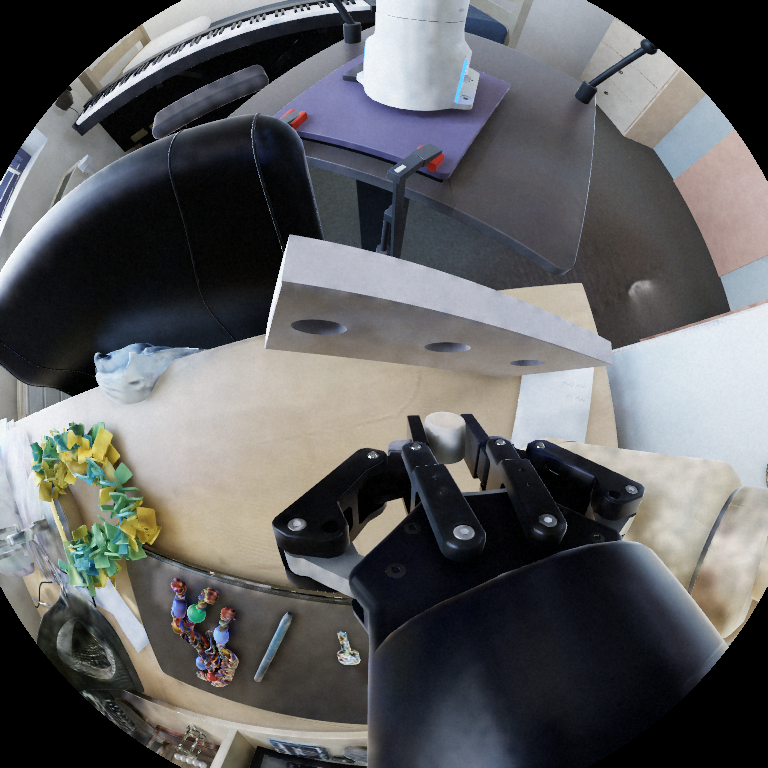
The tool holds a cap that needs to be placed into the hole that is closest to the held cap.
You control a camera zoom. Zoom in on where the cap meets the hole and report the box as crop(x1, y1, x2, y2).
crop(360, 310, 560, 510)
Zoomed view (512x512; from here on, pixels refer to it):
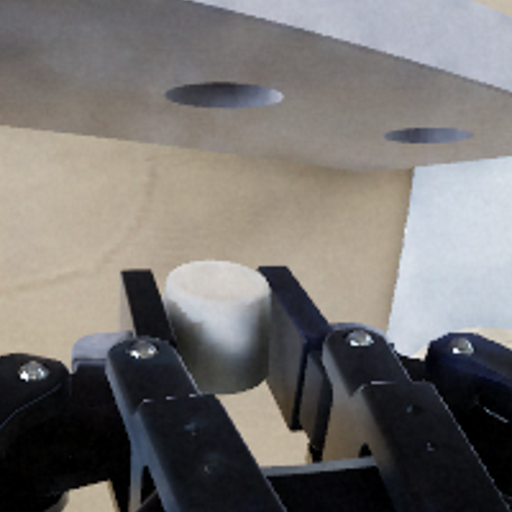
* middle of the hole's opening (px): x=223, y=96
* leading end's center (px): x=218, y=279
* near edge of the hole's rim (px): x=223, y=82
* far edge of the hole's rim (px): x=223, y=108
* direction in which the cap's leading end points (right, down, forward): [0.02, -0.95, -0.31]
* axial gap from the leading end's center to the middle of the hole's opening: 39 mm
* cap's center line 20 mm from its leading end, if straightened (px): x=214, y=374
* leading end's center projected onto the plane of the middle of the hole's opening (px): x=223, y=96
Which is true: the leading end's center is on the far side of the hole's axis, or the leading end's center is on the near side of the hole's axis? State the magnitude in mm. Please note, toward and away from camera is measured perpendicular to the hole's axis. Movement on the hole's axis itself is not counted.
Unclear from this view: somewhere between 8 mm to the near side and 3 mm to the far side. A closer look or another angle would help.
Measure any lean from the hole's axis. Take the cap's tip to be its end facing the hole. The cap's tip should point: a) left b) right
a
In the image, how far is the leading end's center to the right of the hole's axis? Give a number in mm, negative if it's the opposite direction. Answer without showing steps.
0
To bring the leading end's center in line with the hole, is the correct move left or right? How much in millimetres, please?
0 mm
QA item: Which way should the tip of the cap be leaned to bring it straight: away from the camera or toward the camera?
The tip should be leaned 23° away from the camera.
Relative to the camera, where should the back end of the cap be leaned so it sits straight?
Toward the camera
